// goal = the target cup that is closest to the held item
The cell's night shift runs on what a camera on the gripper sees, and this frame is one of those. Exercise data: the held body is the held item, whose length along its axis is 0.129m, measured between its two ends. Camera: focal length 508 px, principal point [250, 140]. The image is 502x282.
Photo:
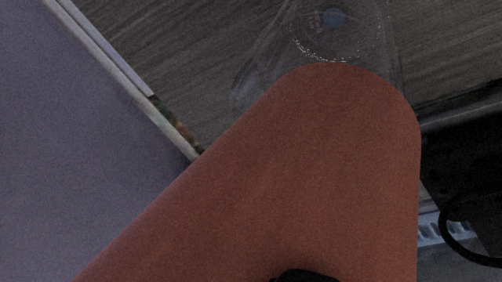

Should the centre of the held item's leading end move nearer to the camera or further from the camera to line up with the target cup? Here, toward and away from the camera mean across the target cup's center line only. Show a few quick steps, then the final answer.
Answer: Leading end at [338, 130], target cup at [315, 115]
Gap along the axis ≈ 37.6 mm
Pushed straight in, it lands at [348, 72]
Its miss has a component of 47.9 px nearer to the camera
Scale that way ≈ 1.72 px/mm
Offset = 47.9 / 1.72 = 27.8 mm
=> further
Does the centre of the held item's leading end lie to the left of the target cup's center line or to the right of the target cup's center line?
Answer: right
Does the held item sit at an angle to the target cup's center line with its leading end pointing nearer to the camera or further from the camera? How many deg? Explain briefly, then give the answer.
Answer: If it were straight, the held item would be seen about 43° from end-on
It's seen about 38° from end-on
Its back end leans 43 - 38 = 5° nearer to the camera, so its leading end points further from the camera
=> 5° further
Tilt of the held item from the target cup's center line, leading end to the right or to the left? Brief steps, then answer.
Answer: Leading end at [338, 130]
50 mm back along its center line: [297, 221]
If it were straight, that would be at [320, 237]
The difference has a component of 26.2 px to the left
At about 3.24 px/mm, that's 26.2 / 3.24 = 8.1 mm
Its back end leans asin(8.1 / 50) = 9° that way, so its leading end points to the right
=> right
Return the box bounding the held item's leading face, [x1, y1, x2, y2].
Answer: [265, 60, 420, 190]
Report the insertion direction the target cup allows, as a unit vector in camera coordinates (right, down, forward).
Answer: [0.23, -0.69, 0.69]
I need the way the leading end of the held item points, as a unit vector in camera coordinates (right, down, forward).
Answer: [0.38, -0.58, 0.72]
